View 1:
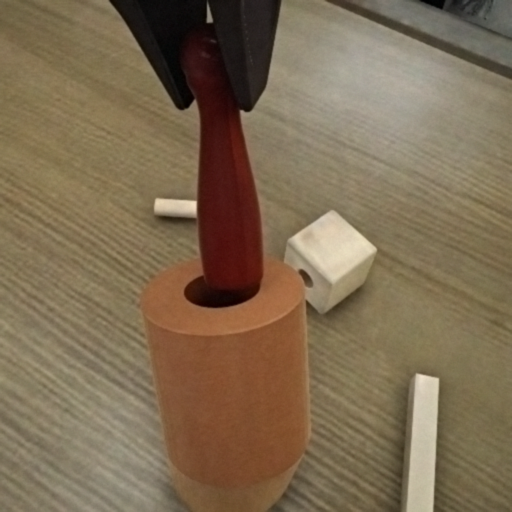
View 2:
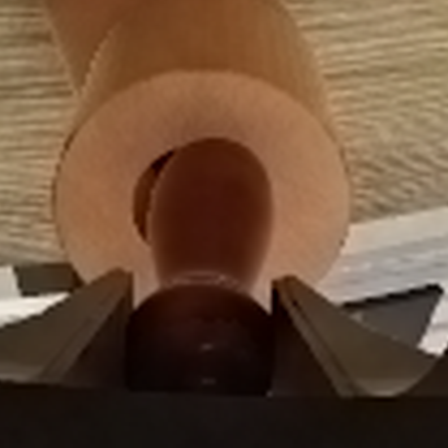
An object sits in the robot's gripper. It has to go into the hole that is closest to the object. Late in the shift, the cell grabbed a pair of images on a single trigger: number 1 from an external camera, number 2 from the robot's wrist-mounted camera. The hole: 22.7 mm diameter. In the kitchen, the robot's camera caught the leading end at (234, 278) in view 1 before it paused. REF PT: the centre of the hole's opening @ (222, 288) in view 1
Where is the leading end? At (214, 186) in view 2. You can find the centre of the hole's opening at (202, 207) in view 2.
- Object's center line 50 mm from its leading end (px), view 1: (219, 108)
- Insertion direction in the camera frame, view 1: [0.07, 0.90, 0.43]
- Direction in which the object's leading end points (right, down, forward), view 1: [0.06, 0.92, 0.38]
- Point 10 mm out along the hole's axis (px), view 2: (201, 232)
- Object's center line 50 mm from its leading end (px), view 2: (206, 312)
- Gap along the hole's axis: 1.3 mm
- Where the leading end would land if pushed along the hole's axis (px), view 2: (214, 183)
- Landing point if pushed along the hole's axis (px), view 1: (234, 282)

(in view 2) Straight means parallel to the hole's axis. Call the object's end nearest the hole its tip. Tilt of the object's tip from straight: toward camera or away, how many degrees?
Away, 3°

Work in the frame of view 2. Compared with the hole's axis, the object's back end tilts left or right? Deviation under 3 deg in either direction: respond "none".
none

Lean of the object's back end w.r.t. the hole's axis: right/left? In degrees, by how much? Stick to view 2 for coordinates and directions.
Left, 1 deg

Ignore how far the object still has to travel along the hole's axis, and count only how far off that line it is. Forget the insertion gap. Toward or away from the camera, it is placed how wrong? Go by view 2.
Too much toward the camera

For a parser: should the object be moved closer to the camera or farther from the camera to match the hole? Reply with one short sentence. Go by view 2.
It should be moved farther from the camera.

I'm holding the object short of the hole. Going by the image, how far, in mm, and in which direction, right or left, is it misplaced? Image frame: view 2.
1.9 mm, right

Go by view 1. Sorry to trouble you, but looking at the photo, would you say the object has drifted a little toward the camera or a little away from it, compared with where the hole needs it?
away

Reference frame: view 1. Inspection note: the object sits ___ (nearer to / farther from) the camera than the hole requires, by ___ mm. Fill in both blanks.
Farther from, 2.8 mm
